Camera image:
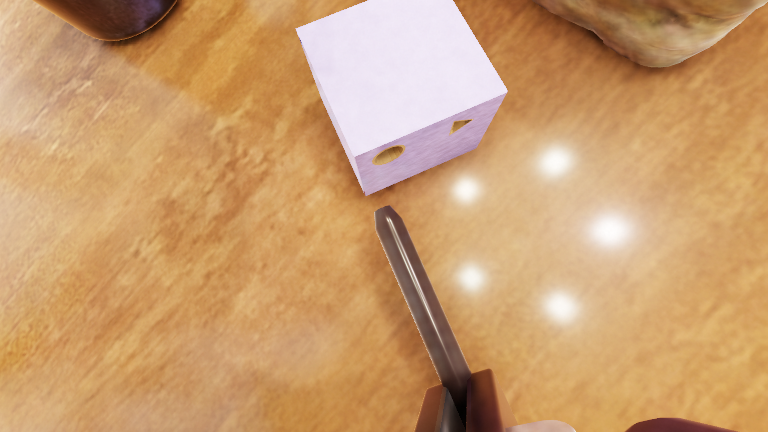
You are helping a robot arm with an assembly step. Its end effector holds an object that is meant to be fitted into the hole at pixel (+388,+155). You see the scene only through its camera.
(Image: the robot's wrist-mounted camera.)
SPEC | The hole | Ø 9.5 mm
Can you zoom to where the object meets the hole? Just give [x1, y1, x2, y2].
[290, 140, 490, 340]
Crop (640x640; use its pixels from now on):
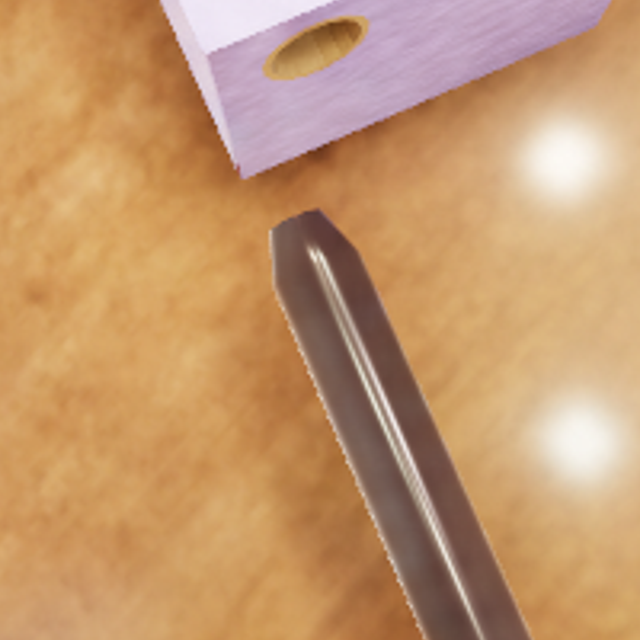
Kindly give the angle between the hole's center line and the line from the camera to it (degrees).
68 degrees
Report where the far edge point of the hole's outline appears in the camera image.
[322, 66]
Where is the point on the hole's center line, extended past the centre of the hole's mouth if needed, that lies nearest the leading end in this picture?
[380, 181]
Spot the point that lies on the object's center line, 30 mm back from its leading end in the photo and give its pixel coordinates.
[428, 525]
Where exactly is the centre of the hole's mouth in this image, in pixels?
[316, 49]
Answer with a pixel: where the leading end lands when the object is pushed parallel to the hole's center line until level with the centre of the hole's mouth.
[233, 87]
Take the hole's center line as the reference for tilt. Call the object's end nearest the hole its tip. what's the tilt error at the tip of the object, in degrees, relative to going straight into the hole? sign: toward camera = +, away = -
+4°
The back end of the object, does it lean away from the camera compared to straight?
Yes
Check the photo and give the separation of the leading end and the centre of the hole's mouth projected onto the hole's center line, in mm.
14.6 mm
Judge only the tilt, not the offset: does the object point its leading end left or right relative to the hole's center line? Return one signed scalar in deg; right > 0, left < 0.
1
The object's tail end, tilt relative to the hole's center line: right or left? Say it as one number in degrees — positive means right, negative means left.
-1
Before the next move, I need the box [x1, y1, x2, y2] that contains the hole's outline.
[271, 20, 361, 76]
